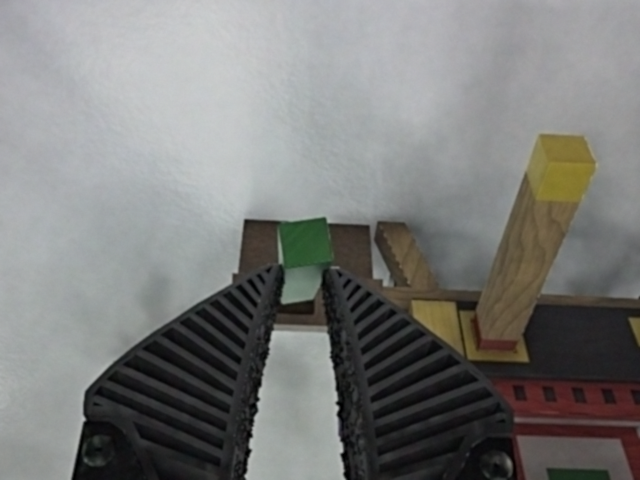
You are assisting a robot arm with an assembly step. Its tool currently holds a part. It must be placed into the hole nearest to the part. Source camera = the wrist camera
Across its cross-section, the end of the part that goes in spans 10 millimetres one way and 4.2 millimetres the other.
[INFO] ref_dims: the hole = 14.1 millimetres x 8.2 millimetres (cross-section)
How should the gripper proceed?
Twist the part 11° clockwise, as seen from its back end. Move the part 2 mm toward the top of the picture. Then guide it straight in.

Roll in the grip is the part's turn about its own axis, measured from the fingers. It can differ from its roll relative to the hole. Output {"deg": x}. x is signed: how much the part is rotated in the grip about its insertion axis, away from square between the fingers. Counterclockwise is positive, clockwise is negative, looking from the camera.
{"deg": 12}

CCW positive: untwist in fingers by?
-12°

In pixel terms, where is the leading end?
x=297, y=296

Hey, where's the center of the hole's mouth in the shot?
x=295, y=302

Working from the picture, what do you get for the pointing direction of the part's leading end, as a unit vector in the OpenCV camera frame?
[-0.05, 0.22, 0.97]

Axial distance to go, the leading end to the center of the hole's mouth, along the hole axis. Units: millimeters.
Hard to tell when looking along the axis: roughly 27 to 53 mm. A look from the side would settle it.

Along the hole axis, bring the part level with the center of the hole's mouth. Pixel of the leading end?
x=294, y=309

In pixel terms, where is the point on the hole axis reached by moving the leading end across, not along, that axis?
x=297, y=289

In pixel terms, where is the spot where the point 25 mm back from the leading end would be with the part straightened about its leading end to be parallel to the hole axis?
x=299, y=284
